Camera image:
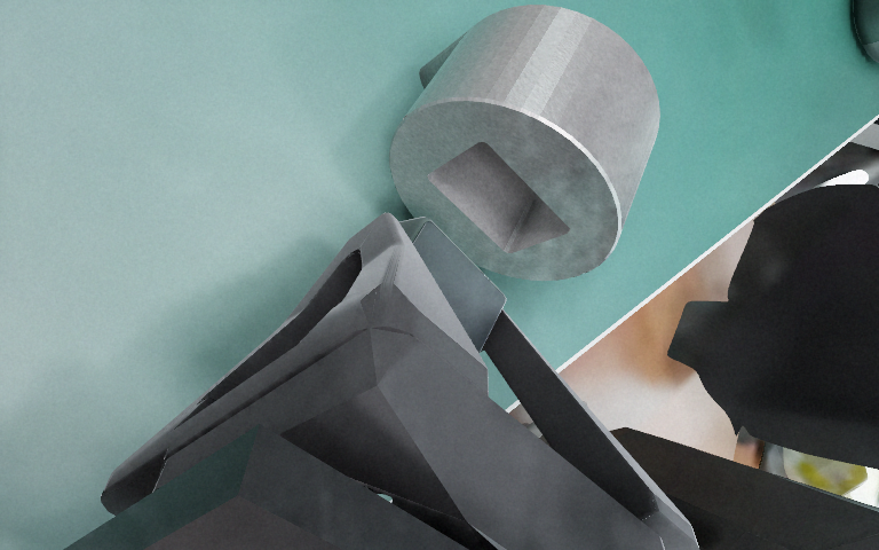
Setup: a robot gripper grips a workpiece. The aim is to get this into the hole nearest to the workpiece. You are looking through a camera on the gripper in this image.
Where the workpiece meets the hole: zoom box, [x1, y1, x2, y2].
[270, 60, 590, 380]
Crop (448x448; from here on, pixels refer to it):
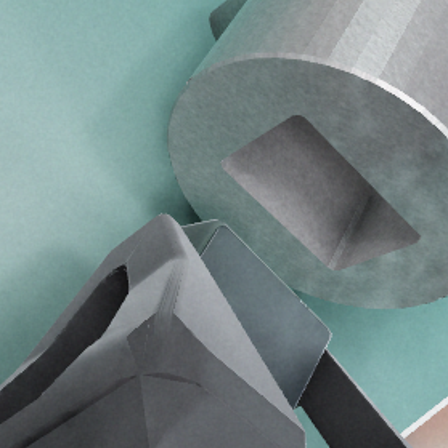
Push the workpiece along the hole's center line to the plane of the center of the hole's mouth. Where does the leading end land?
(281, 207)
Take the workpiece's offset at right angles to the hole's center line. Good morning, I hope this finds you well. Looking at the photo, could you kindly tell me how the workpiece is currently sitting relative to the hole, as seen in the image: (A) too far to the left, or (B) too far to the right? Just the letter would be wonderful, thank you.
A
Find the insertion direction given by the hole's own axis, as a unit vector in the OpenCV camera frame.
[0.42, -0.76, 0.50]
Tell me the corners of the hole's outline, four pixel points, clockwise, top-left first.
(217, 163), (298, 111), (424, 240), (333, 272)
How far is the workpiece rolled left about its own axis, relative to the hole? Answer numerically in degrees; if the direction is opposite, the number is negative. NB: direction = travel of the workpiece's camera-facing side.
-8
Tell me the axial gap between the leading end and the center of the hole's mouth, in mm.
19.8
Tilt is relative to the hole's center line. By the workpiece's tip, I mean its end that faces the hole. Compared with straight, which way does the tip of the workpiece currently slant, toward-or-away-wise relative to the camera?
Toward the camera
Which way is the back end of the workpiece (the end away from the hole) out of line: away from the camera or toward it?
Away from the camera
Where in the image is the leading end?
(239, 280)
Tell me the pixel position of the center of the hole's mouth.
(317, 200)
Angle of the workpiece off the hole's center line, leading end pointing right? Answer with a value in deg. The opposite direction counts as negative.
1
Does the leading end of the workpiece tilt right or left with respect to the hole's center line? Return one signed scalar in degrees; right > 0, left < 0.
1
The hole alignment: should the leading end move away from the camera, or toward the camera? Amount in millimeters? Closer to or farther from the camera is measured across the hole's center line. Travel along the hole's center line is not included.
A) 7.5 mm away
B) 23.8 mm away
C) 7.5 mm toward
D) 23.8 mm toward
C
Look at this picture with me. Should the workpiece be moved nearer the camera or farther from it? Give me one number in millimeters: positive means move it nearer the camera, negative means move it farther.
+7.5 mm
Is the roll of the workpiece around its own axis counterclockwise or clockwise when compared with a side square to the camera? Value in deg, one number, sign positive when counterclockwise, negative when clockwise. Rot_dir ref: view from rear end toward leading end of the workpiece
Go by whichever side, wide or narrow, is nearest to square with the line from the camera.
-30
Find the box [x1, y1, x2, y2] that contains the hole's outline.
[217, 111, 424, 272]
